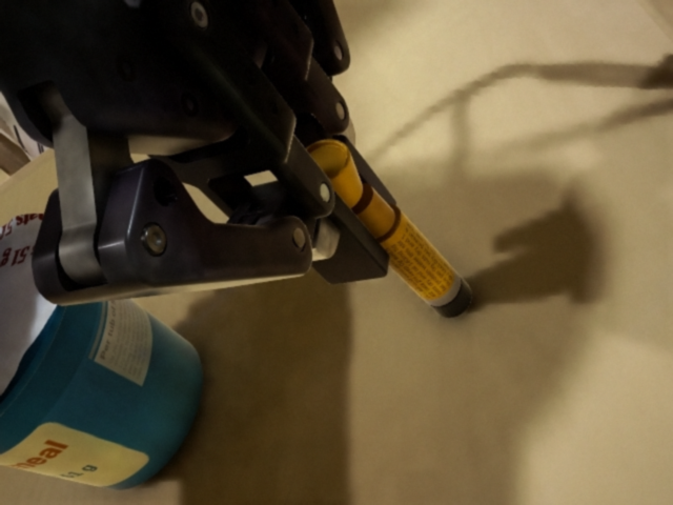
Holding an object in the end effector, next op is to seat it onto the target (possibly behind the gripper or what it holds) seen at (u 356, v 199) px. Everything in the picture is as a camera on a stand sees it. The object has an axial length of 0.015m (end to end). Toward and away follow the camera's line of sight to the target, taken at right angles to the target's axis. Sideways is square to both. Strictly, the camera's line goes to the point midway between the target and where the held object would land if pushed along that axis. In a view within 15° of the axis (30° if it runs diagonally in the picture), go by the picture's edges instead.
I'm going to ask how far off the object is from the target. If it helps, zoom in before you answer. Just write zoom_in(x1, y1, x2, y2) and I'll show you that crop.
zoom_in(280, 140, 400, 260)
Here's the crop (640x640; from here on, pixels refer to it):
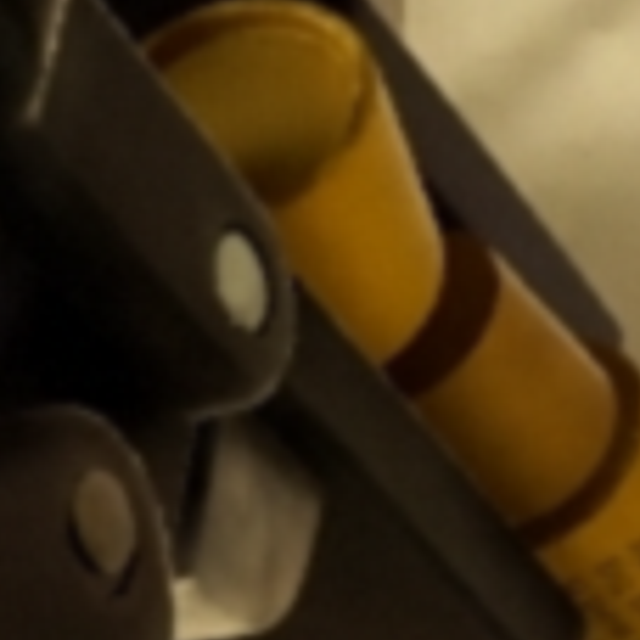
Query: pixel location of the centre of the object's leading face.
(308, 286)
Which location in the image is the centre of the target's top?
(409, 318)
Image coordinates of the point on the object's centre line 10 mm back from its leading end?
(258, 170)
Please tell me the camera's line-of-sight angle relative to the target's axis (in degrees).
50
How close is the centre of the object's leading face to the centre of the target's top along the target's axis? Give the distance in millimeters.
5 mm
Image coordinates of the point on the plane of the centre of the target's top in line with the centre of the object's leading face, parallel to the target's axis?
(356, 335)
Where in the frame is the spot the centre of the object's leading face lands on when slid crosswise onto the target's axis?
(361, 268)
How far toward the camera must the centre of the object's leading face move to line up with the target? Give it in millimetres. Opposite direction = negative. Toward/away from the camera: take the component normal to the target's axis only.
2
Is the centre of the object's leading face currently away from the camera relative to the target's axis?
yes
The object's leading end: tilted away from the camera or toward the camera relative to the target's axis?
away
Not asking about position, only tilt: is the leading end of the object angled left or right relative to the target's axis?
left
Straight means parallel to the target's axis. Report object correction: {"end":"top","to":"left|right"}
{"end":"top","to":"left"}
